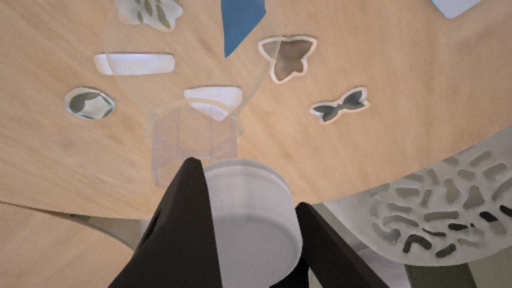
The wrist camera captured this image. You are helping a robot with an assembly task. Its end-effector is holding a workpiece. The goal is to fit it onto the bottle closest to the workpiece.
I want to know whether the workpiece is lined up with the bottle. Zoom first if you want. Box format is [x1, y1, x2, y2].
[90, 48, 330, 288]
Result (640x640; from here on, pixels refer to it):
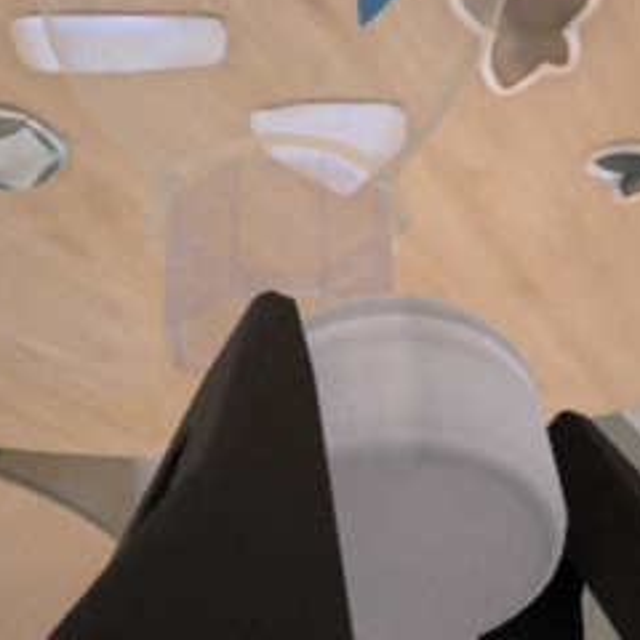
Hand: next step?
Tilt the workpiece's rear end 22° away from the camera, pivoting on its leading end. Move the workpiece 11.2 mm left and 1.2 mm away from the camera. Then push it straight on.
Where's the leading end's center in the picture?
[386, 399]
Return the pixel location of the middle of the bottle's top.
[283, 342]
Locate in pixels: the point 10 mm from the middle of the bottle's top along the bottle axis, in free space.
[284, 425]
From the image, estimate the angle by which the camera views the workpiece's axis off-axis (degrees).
44°
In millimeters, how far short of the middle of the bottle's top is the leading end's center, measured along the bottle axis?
8.2 mm
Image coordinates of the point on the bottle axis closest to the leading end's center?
[284, 409]
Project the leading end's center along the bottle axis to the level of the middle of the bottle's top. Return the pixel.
[382, 332]
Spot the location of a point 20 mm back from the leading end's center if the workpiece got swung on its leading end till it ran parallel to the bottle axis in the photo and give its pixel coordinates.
[400, 586]
